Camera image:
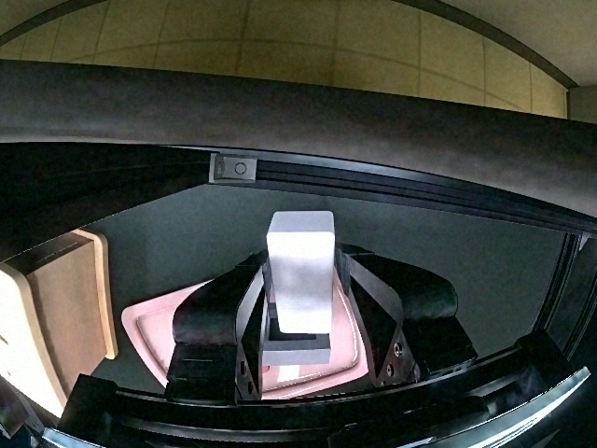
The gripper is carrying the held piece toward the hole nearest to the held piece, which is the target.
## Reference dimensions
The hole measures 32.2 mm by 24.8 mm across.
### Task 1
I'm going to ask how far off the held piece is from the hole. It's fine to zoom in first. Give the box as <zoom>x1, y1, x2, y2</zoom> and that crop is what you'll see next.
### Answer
<zoom>190, 180, 380, 370</zoom>
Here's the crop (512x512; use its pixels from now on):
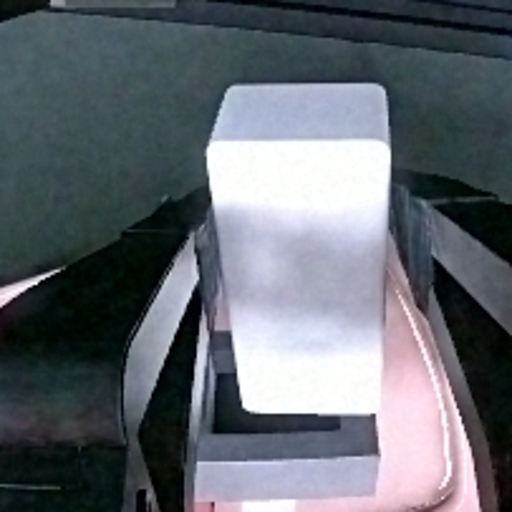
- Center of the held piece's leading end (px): (313, 376)
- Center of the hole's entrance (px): (273, 389)
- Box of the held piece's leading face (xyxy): [243, 339, 379, 416]
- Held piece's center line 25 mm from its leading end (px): (310, 302)
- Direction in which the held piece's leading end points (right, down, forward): [0.05, 0.87, 0.49]
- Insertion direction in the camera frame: [0.04, 0.80, 0.60]
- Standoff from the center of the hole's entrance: 4.5 mm
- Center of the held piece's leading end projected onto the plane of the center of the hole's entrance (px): (314, 386)
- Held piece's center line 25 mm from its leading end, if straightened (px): (311, 313)

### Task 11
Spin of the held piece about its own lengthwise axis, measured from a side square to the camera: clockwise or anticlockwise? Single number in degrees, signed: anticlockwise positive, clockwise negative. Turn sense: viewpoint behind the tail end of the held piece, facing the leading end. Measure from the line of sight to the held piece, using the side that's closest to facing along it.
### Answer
-5

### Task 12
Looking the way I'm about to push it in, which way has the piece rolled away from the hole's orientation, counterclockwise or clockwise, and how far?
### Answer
Clockwise, 5°.

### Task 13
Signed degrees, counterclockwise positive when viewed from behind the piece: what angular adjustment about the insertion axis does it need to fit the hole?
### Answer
+5

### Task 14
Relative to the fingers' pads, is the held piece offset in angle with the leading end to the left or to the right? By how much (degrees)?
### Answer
0°

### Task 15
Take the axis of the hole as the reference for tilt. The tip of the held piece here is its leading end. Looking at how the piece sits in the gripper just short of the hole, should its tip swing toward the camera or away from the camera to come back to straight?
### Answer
Its tip should swing 7° away from the camera.

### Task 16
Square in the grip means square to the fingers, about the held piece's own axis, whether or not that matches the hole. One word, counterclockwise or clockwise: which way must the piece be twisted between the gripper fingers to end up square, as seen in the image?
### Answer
counterclockwise

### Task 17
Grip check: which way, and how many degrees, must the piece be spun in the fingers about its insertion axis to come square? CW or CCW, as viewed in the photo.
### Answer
CCW 8°

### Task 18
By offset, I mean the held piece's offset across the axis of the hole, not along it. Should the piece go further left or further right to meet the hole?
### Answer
left
